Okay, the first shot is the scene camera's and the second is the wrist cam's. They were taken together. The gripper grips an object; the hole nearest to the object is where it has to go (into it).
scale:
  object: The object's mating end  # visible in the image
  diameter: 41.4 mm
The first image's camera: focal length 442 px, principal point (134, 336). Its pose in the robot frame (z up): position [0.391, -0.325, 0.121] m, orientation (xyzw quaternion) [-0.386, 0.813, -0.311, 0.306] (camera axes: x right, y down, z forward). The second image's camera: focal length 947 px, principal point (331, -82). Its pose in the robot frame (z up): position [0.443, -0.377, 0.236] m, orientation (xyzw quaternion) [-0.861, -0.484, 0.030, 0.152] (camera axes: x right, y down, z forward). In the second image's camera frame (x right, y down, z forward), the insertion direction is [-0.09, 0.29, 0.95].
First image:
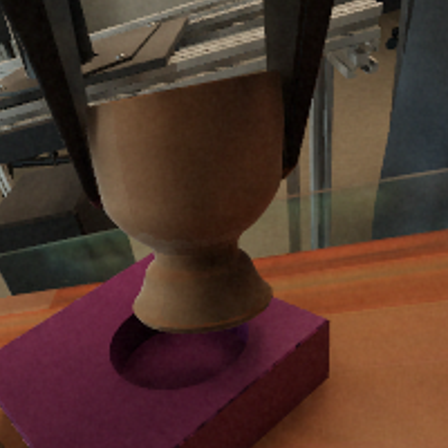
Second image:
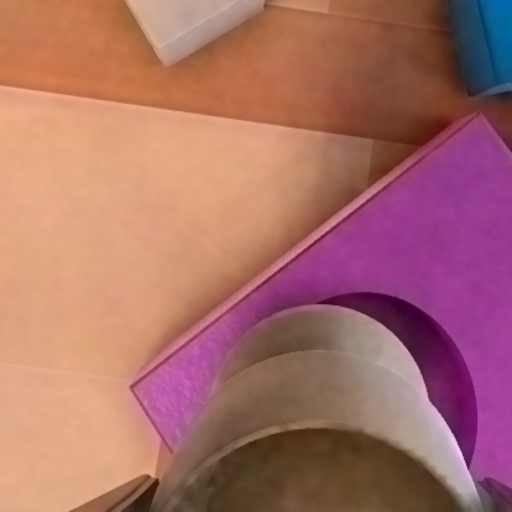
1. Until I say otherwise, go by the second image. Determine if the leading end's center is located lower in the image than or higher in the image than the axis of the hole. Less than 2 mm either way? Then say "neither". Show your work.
Leading end at (318, 414), hole at (363, 416)
Gap along the axis ≈ 13.9 mm
Pushed straight in, it lands at (313, 400)
Its miss has a component of 17.0 px up in the image
Scale that way ≈ 5.5 px/mm
Offset = 17.0 / 5.5 = 3.1 mm
Answer: Higher
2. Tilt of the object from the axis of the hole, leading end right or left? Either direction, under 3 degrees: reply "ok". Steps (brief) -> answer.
Leading end at (318, 414)
30 mm back along its center line: (317, 499)
If it were straight, that would be at (334, 454)
The difference has a component of 16.5 px left
At about 6.37 px/mm, that's 16.5 / 6.37 = 2.6 mm
Its back end leans asin(2.6 / 30) = 5° that way, so its leading end points right
Answer: Right
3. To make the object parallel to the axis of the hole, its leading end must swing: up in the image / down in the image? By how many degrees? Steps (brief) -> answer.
Leading end at (318, 414)
30 mm back along its center line: (317, 499)
If it were straight, that would be at (334, 454)
The difference has a component of 46.1 px down in the image
At about 7.21 px/mm, that's 46.1 / 7.21 = 6.4 mm
Its back end leans asin(6.4 / 30) = 12° that way, so its leading end points up in the image
Answer: Down, 12 degrees
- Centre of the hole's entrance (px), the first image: (176, 336)
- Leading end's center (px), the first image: (201, 302)
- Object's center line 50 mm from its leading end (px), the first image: (181, 122)
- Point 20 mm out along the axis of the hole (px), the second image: (377, 439)
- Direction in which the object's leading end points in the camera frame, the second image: [-0.01, 0.08, 1.00]
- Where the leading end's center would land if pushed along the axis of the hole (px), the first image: (208, 336)
